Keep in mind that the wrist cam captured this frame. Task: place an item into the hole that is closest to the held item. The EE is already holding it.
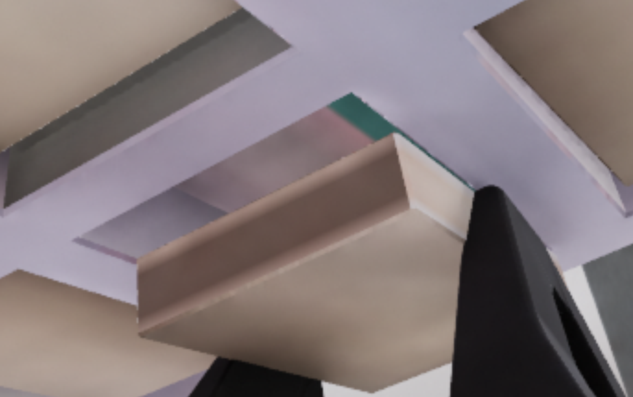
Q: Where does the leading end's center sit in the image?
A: (374, 256)

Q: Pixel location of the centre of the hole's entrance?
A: (345, 244)

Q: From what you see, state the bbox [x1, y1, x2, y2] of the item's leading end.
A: [133, 128, 557, 336]

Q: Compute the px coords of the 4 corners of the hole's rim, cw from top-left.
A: (73, 240), (352, 91), (549, 246), (341, 336)

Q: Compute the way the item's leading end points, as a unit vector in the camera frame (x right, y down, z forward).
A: [-0.22, -0.80, 0.56]

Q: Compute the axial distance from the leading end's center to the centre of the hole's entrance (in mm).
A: 1.6 mm

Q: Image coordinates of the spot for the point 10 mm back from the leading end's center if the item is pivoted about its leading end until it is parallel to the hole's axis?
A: (387, 324)

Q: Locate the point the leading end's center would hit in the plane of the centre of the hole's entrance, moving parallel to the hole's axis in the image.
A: (372, 245)

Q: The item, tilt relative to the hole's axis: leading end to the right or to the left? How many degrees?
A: Left, 1 deg

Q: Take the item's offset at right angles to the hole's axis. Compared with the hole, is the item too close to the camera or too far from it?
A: Too far

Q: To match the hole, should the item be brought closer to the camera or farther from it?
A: Closer

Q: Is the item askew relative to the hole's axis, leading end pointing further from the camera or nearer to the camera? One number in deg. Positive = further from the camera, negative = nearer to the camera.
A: -2

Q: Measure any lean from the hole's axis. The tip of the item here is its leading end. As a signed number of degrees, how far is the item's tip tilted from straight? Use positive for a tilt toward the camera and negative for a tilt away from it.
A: +2°

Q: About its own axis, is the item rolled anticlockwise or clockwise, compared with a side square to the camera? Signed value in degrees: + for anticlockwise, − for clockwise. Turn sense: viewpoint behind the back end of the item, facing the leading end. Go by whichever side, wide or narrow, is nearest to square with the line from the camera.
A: 27
